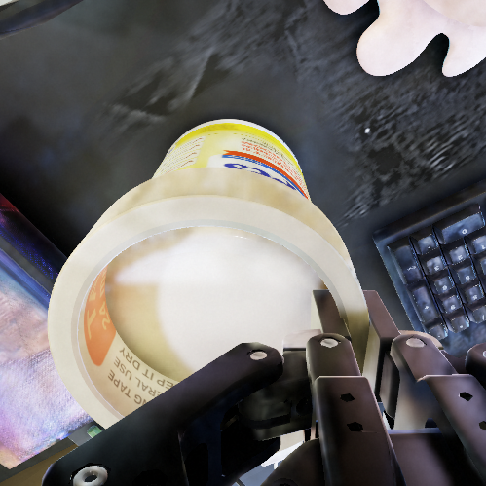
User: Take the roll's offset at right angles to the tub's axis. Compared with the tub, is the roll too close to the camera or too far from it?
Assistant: Too close
